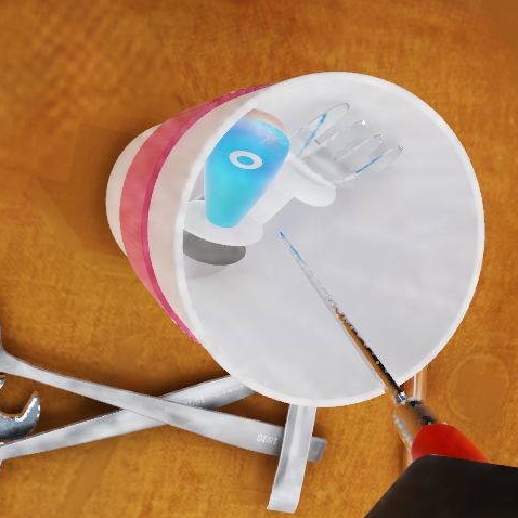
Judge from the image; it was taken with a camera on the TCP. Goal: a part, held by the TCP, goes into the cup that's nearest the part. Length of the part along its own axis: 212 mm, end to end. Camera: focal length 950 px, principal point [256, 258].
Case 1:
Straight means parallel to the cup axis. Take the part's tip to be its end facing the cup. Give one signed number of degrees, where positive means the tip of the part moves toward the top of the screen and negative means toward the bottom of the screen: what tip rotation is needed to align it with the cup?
-10
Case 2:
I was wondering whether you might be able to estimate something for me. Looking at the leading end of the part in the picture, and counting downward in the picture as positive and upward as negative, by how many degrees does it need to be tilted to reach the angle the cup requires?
+10°
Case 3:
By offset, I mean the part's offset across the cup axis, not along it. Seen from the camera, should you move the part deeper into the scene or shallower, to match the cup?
Deeper
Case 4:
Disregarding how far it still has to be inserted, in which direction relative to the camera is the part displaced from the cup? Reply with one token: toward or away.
toward
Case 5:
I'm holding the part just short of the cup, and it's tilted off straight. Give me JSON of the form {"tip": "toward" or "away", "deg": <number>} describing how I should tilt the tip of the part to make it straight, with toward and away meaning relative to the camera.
{"tip": "toward", "deg": 8}
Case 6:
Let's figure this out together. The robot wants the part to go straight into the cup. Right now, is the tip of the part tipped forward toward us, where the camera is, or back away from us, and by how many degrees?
Back away from us, 8 degrees.
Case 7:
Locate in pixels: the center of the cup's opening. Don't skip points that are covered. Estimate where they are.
[338, 243]
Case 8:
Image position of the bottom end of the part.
[283, 238]
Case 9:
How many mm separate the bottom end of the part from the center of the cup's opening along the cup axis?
3 mm
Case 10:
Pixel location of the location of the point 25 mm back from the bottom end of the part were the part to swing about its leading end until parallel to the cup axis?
[320, 248]
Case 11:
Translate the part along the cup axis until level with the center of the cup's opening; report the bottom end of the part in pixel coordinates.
[280, 237]
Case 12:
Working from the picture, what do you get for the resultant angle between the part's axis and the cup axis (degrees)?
13
